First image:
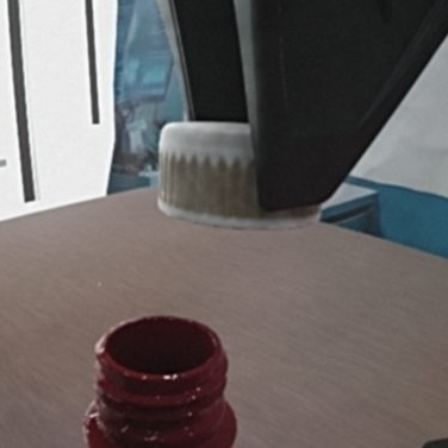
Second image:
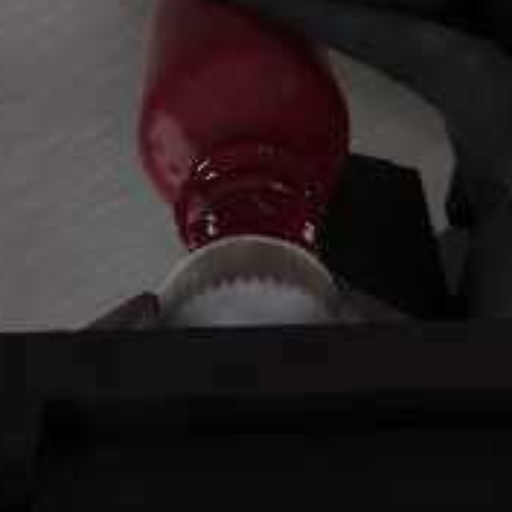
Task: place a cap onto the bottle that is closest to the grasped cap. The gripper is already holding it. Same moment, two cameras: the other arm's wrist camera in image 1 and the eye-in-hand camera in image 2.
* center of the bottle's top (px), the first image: (160, 343)
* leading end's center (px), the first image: (239, 208)
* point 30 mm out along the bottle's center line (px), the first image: (158, 191)
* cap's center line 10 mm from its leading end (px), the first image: (242, 155)
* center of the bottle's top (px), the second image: (255, 278)
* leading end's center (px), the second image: (248, 312)
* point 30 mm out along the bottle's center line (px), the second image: (265, 410)
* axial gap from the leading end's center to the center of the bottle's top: 25.4 mm
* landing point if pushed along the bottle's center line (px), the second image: (242, 211)
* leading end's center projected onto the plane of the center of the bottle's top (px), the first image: (232, 328)
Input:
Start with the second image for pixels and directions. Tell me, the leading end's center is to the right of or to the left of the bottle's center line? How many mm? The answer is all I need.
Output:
left, 1.7 mm
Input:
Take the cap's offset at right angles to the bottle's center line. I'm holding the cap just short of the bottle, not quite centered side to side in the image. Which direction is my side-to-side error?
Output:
Leftward.
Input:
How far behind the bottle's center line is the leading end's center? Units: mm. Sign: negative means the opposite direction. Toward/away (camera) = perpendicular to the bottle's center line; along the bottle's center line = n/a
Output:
-16.0
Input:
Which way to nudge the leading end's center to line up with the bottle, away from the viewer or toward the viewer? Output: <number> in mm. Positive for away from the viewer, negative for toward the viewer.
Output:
16.0
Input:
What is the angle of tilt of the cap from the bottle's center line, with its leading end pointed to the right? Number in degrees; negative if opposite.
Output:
1
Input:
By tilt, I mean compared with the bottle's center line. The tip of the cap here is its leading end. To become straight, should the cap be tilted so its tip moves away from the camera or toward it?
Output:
It should be tilted so its tip moves toward the camera.
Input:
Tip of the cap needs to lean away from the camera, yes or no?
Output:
No
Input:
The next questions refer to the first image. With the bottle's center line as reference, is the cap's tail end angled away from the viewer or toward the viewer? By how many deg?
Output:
away, 1°
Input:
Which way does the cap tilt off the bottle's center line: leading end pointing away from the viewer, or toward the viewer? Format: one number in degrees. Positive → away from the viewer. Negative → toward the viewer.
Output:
-1
